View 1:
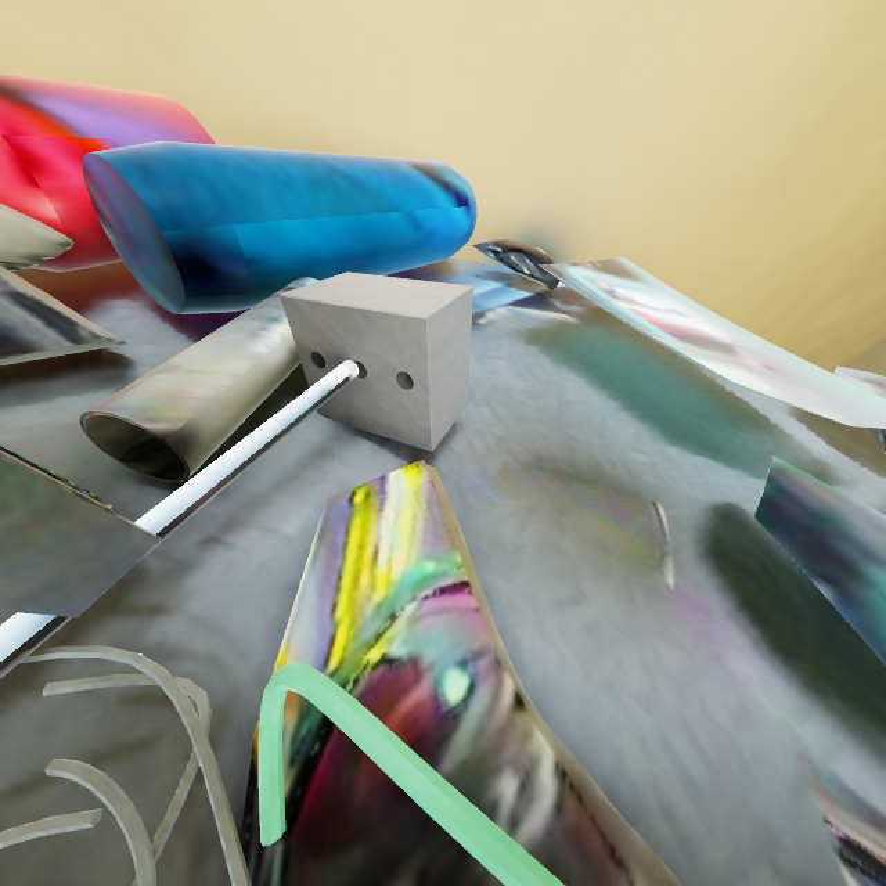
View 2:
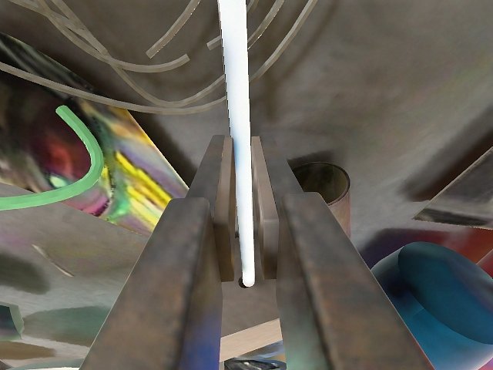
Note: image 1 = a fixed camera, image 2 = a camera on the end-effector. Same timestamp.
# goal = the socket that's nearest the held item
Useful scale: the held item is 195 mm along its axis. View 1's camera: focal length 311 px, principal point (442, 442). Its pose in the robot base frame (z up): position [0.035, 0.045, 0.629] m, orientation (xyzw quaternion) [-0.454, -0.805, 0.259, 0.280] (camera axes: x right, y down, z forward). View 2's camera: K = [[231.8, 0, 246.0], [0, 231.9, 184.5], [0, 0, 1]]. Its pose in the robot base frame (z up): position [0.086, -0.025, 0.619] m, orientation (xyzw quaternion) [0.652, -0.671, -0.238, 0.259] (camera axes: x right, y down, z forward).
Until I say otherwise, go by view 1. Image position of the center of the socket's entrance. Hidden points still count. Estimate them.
(359, 370)
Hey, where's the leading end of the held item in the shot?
(352, 367)
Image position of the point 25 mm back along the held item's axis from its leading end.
(313, 398)
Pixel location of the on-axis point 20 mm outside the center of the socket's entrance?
(328, 391)
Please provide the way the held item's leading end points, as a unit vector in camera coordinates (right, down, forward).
[0.43, -0.65, 0.63]
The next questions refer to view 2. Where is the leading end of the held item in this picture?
(248, 281)
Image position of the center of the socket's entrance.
(244, 281)
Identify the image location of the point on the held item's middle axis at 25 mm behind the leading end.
(247, 258)
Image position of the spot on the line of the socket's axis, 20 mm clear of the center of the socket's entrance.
(244, 266)
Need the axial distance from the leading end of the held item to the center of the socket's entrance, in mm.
1.0
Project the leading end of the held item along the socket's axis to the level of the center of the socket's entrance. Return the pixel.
(248, 282)
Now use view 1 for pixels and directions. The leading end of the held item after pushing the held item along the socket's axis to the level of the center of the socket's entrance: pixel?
(353, 366)
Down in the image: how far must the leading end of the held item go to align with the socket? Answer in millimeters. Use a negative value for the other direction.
2.4
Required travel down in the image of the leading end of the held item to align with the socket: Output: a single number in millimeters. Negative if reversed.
2.4
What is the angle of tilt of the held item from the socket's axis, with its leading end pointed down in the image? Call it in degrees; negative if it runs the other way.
-4
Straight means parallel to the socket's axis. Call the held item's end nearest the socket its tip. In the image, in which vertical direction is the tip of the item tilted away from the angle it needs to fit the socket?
Up
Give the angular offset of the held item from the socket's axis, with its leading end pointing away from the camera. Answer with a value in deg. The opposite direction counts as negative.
-3
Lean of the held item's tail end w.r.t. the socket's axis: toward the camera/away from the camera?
Away
